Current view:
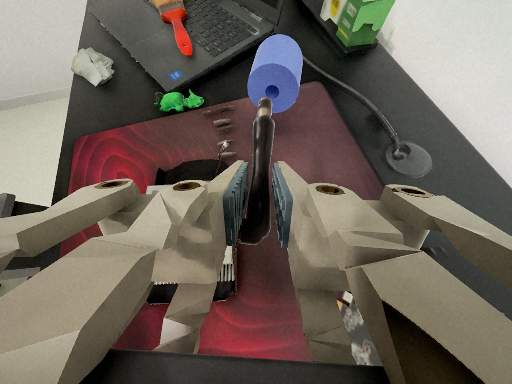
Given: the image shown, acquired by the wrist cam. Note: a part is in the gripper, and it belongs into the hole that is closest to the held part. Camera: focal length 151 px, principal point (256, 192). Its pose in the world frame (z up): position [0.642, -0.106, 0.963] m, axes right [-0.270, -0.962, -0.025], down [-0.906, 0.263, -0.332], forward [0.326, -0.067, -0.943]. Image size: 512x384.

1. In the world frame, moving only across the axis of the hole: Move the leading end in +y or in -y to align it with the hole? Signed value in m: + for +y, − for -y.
-0.0010
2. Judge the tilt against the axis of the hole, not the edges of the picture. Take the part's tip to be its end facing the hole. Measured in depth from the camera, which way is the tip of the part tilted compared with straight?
Away from the camera
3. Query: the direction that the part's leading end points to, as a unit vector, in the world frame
[0.94, -0.34, -0.02]
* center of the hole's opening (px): (272, 92)
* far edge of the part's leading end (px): (264, 107)
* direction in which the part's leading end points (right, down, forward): [0.08, -0.93, 0.35]
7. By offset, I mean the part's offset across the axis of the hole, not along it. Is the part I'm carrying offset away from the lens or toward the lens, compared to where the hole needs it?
It's offset toward the lens.
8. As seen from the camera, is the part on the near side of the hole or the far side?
near
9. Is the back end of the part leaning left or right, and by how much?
Right, 6°
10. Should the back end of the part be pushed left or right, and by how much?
Left, 6°
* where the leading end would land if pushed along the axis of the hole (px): (272, 71)
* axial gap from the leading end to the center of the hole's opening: 0.0367 m
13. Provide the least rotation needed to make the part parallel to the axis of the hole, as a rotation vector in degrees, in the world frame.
[-1, -1, -7]
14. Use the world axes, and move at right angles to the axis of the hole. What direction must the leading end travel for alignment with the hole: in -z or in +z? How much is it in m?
0.0189 m -z
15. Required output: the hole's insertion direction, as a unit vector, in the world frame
[0.89, -0.45, 0.00]
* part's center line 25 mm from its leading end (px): (263, 126)
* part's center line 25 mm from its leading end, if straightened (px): (259, 126)
